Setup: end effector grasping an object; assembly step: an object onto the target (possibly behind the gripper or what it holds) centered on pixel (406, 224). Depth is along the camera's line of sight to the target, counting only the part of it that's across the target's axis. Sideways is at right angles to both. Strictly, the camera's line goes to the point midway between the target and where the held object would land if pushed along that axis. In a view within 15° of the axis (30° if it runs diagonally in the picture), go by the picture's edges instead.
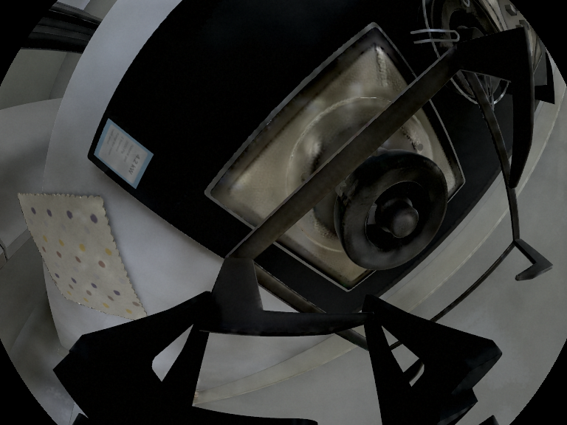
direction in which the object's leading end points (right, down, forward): [0.01, -0.40, 0.92]

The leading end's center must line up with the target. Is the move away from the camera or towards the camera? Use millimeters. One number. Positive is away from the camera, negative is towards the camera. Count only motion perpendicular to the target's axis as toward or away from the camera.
0.1
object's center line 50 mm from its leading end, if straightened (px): [469, 296]

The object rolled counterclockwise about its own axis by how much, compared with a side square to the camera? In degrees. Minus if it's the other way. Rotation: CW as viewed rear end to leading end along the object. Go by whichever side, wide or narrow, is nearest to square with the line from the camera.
-8.3
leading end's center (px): [430, 252]

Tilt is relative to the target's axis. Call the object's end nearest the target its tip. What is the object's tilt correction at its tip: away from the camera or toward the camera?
The tip needs 8.0° toward the camera.

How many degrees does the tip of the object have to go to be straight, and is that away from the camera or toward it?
8.0°, toward the camera
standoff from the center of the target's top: 40.8 mm
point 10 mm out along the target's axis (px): [412, 230]
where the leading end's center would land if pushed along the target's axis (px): [405, 225]
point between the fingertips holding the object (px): [288, 304]
